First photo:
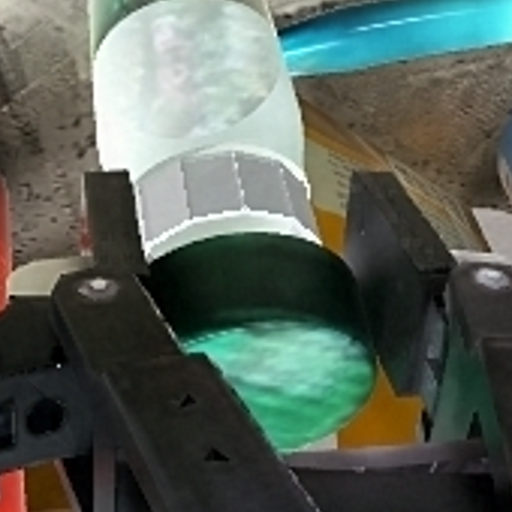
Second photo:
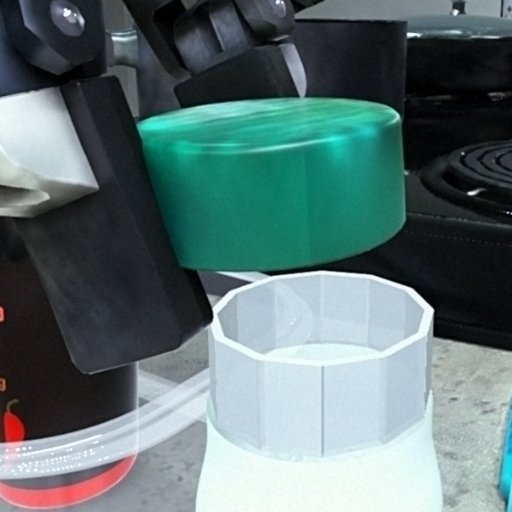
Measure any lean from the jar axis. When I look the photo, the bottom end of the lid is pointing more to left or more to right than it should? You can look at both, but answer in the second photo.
right

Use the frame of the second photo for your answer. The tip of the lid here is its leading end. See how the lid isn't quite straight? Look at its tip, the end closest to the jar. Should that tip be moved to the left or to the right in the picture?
Left

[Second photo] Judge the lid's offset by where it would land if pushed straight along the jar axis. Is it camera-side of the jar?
No.

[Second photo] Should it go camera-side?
Yes.

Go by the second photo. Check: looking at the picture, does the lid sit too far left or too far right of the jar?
Too far left

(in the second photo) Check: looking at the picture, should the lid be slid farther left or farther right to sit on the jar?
Farther right
